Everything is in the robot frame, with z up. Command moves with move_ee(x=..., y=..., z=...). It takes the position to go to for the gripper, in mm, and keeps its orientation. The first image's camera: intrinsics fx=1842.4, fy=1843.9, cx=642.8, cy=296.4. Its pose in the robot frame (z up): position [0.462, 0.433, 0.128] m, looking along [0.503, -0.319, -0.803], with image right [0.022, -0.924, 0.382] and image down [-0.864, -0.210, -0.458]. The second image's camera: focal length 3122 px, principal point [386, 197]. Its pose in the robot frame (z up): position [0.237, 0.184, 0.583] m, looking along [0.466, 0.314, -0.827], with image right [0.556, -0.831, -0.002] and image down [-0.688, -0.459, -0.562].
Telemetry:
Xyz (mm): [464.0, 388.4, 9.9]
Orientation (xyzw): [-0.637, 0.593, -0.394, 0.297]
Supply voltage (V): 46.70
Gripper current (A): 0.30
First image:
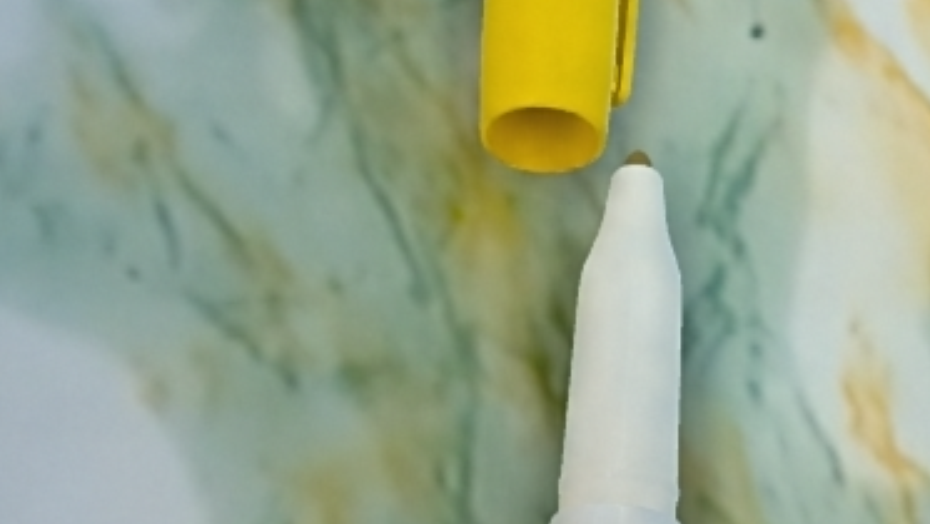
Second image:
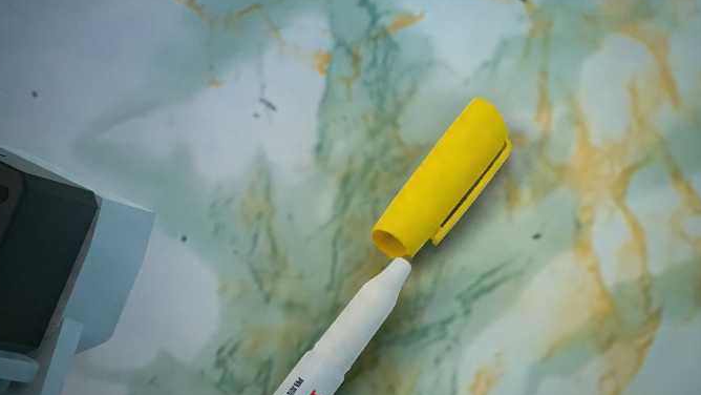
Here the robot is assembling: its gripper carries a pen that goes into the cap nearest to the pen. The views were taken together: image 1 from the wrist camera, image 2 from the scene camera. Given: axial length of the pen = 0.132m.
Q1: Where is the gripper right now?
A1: [464.0, 388.4, 9.9]
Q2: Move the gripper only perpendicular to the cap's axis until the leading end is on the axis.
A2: move_ee(x=464.0, y=395.2, z=5.0)
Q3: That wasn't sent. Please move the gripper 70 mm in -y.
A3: move_ee(x=464.0, y=318.4, z=9.9)
